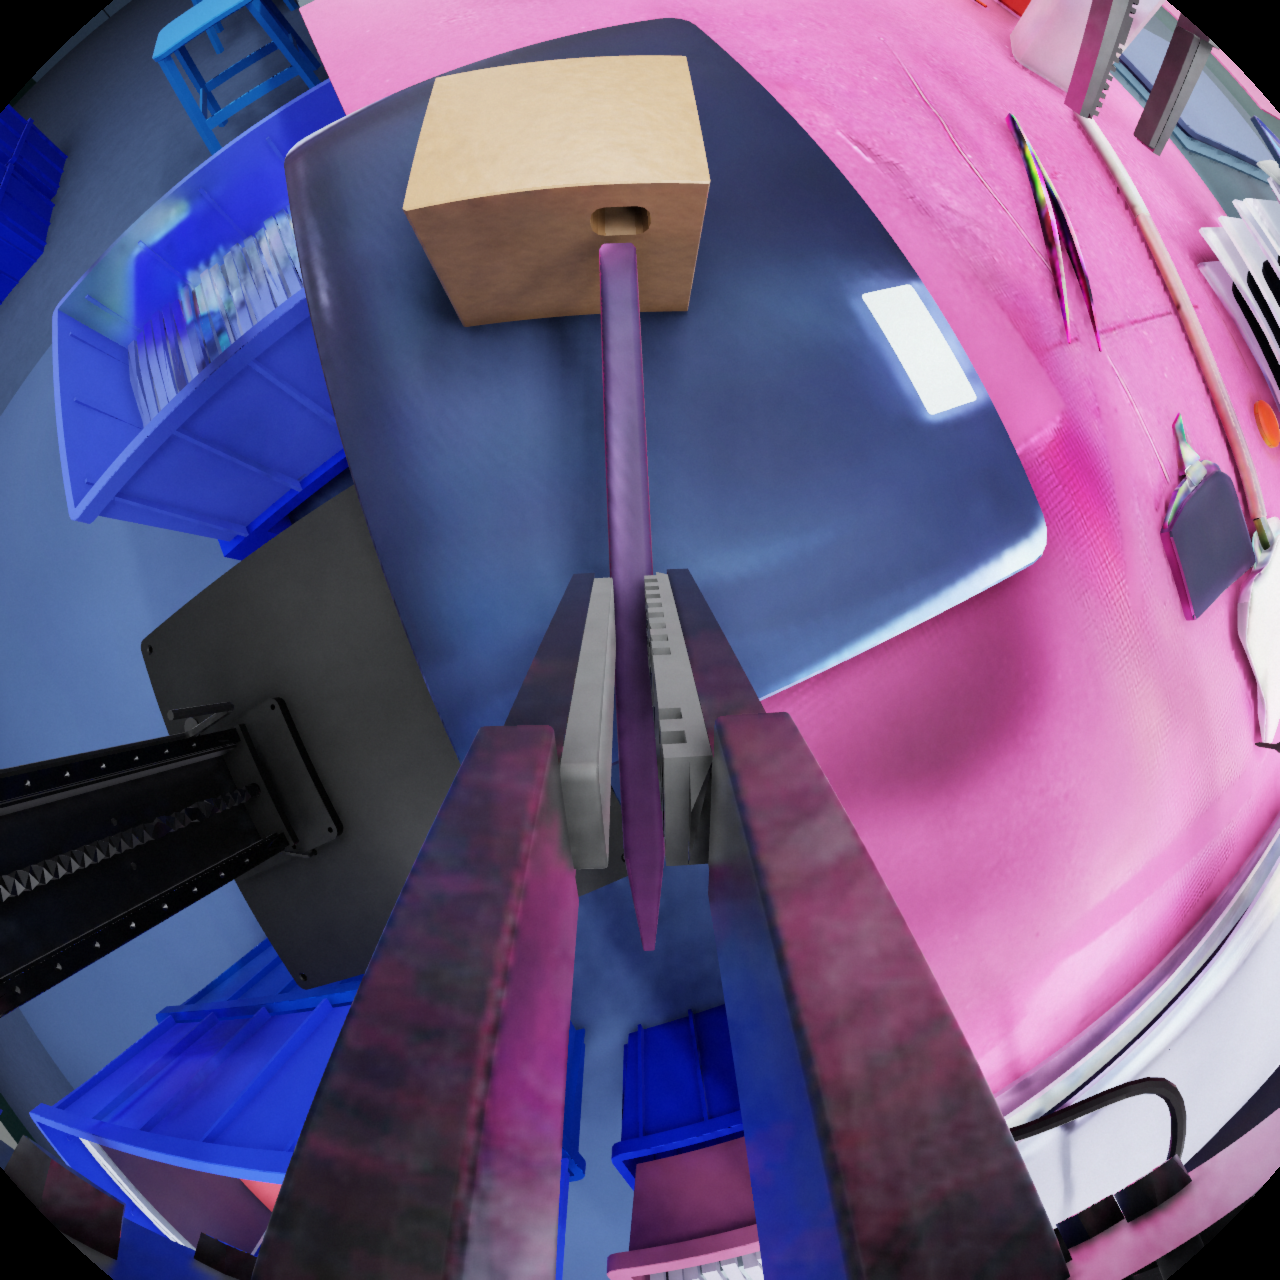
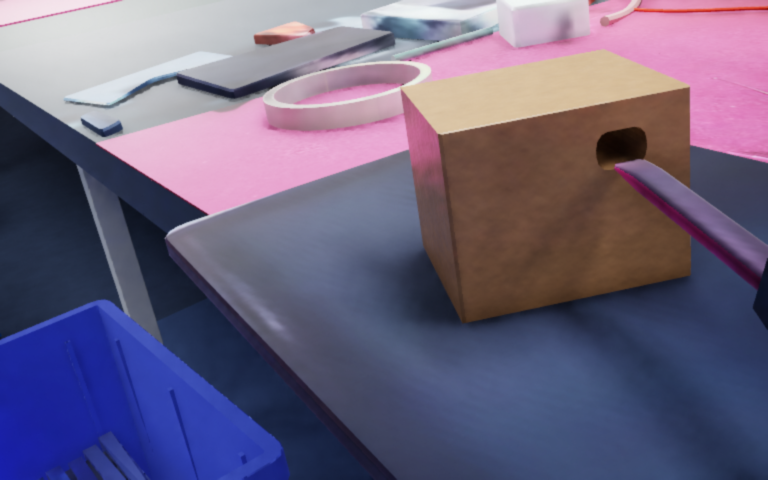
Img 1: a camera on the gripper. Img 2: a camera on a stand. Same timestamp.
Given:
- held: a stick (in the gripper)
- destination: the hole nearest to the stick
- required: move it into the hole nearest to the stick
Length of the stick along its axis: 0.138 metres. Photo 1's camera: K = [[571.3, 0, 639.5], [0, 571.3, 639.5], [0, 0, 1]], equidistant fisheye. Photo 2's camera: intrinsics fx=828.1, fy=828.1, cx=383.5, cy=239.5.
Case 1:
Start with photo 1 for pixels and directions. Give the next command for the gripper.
Move the stick 1.8 mm toward the camera. Then guide it straight in.

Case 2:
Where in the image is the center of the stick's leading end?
[617, 244]

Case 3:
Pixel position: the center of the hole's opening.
[620, 221]

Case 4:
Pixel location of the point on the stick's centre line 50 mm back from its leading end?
[627, 473]

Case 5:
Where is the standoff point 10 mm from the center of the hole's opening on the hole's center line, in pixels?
[622, 256]

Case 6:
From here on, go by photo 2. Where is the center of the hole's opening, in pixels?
[621, 148]

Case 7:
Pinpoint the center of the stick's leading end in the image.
[627, 163]

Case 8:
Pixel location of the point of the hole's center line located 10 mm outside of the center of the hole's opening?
[640, 161]

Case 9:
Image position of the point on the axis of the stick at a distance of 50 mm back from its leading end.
[749, 257]

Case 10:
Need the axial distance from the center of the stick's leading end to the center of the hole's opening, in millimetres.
5.1 mm

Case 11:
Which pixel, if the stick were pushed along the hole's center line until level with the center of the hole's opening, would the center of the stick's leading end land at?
[618, 156]

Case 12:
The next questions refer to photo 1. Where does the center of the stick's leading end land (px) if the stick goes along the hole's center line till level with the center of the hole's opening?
[616, 226]

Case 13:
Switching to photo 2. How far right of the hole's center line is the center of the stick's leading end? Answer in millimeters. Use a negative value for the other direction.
-0.6

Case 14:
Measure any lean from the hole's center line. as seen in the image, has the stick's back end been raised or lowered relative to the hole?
it's been lowered.
